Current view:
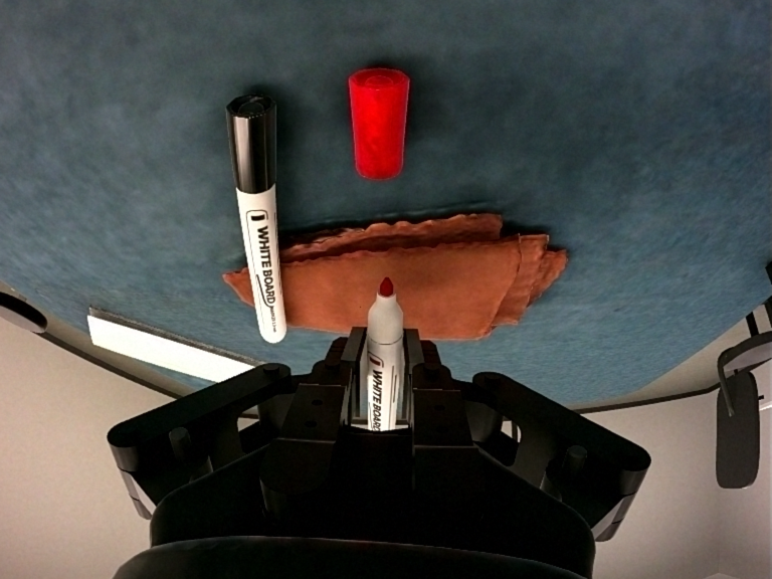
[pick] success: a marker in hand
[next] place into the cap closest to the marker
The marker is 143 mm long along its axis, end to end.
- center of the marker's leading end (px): (386, 278)
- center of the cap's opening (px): (379, 166)
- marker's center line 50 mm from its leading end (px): (383, 368)
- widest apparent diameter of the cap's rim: 40 px
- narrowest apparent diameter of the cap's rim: 22 px
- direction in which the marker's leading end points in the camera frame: [0.03, -0.75, -0.66]
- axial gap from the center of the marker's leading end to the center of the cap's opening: 29 mm
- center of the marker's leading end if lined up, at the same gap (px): (379, 231)
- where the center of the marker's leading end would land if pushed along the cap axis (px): (388, 212)
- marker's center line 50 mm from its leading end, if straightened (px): (385, 349)
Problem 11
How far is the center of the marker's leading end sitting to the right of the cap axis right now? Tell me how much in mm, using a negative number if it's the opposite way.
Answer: 3
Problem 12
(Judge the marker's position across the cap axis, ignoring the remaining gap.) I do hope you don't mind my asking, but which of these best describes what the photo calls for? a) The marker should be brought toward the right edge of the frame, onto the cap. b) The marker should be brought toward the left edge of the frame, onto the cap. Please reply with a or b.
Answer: b
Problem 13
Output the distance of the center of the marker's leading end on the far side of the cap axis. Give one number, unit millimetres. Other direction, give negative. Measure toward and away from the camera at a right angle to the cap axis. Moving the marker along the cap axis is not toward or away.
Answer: -23
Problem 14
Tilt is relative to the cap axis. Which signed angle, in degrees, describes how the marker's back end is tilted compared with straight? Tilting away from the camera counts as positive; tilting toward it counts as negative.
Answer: -11°
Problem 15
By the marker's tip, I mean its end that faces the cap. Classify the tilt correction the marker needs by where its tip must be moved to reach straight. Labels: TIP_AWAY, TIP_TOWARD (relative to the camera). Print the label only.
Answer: TIP_TOWARD
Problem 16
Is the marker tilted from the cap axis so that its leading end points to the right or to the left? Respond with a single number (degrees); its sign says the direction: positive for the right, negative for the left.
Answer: 1
